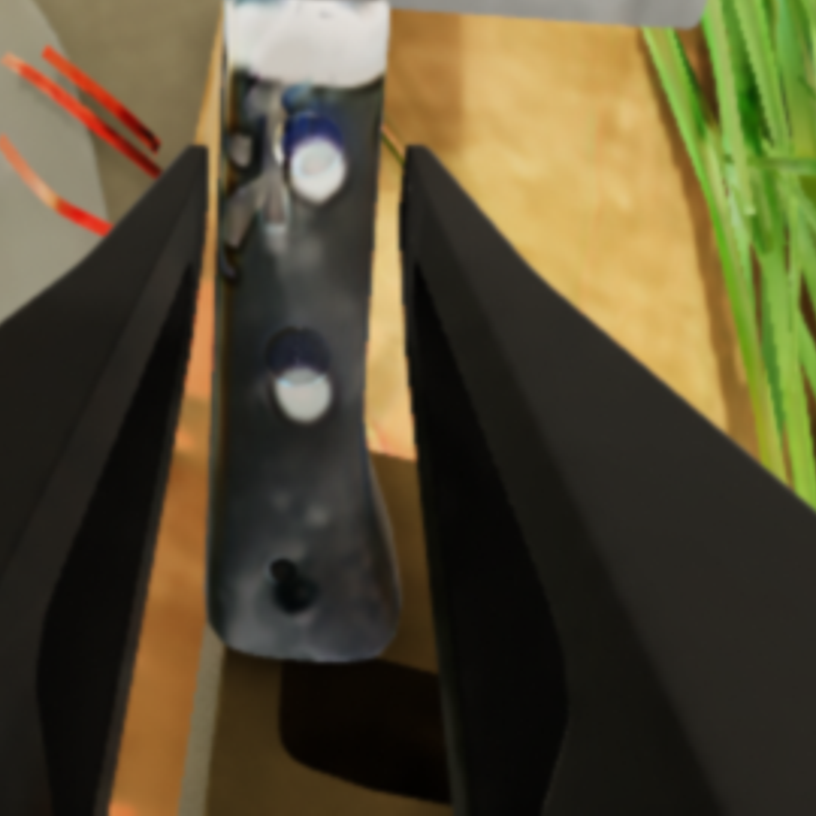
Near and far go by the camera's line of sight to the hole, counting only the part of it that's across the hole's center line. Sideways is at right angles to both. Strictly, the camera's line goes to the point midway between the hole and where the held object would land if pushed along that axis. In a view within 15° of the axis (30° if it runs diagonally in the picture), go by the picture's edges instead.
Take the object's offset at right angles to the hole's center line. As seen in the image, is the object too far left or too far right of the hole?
Too far left
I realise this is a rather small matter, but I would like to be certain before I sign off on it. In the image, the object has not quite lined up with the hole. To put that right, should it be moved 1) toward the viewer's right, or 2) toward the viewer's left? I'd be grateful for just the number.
1
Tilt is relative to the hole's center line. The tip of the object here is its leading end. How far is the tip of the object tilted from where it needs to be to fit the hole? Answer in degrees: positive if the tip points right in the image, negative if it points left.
+4°
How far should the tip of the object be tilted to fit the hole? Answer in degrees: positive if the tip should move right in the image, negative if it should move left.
-4°
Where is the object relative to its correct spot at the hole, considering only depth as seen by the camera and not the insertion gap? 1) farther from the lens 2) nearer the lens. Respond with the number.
1
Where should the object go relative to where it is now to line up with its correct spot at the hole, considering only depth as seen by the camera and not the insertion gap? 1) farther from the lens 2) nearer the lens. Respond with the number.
2
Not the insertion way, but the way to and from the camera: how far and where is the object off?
2.2 mm too far from the camera
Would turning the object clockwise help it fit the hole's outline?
Yes.
